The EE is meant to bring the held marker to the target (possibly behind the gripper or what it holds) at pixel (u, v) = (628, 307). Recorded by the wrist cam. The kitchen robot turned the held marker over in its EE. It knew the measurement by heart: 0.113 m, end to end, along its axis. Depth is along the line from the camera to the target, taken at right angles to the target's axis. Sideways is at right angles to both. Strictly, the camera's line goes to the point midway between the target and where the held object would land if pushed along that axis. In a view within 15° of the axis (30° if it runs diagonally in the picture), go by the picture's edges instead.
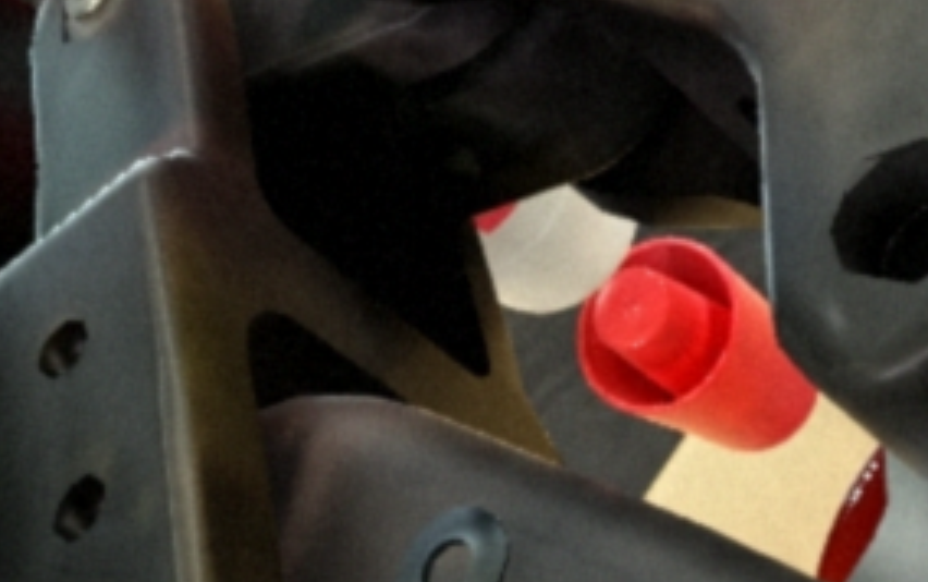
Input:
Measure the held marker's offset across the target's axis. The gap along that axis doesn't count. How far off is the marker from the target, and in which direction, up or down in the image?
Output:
3.0 mm up
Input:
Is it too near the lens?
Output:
Yes
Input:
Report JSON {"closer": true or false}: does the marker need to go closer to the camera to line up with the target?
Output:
{"closer": false}
